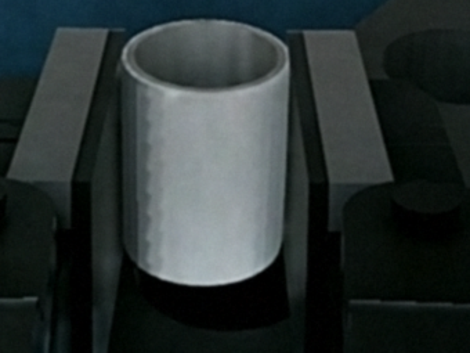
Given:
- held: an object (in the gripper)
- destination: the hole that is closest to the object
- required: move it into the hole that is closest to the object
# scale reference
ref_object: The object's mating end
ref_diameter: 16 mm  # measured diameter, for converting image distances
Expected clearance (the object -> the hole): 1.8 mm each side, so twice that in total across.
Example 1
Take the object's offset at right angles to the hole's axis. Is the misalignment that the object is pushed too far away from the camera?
No
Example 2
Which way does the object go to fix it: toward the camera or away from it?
Away from the camera, 8.4 mm.
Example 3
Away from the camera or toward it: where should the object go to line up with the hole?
Away from it
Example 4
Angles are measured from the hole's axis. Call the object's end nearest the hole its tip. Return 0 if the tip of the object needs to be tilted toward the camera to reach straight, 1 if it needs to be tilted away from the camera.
1
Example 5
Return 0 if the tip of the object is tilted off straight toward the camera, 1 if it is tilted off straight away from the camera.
0
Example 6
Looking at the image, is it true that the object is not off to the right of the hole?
Yes
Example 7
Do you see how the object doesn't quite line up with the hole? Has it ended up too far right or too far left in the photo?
It's ended up too far left.
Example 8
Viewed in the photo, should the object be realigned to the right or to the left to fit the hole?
Right
